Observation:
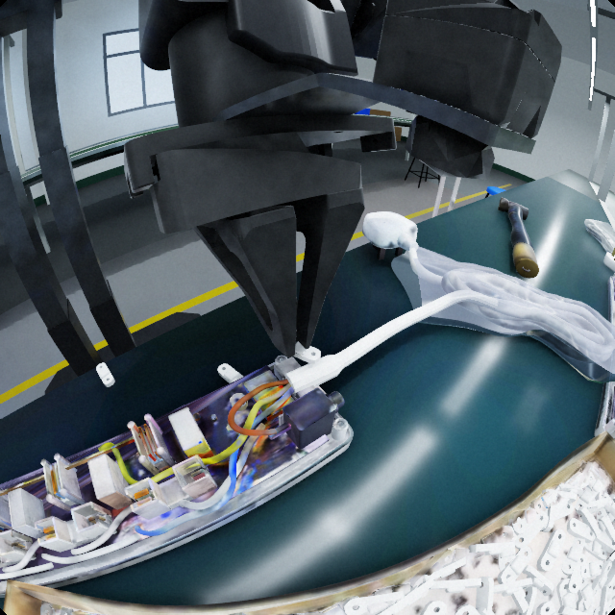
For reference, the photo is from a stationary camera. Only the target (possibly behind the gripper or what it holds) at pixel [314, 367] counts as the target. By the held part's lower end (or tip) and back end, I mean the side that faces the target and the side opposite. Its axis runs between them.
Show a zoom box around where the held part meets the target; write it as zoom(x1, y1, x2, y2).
zoom(240, 290, 360, 410)
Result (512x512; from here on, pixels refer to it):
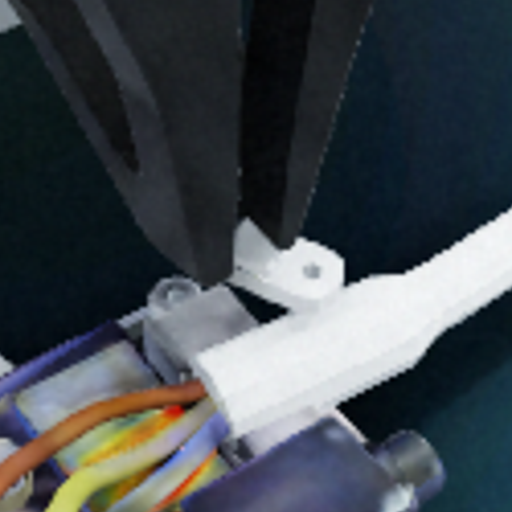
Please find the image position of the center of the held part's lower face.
(257, 265)
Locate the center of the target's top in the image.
(315, 327)
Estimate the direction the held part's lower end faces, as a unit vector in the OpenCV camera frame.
[-0.04, 0.75, 0.66]
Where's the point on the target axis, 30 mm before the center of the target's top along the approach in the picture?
(329, 135)
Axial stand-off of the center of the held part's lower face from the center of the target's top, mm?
1.6 mm
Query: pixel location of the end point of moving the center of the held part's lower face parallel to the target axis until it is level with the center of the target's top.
(257, 274)
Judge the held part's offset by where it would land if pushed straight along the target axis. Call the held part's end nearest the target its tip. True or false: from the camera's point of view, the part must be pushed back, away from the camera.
False
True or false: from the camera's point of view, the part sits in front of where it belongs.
False
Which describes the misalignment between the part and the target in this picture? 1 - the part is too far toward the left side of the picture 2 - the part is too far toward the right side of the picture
1
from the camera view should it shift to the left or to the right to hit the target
to the right
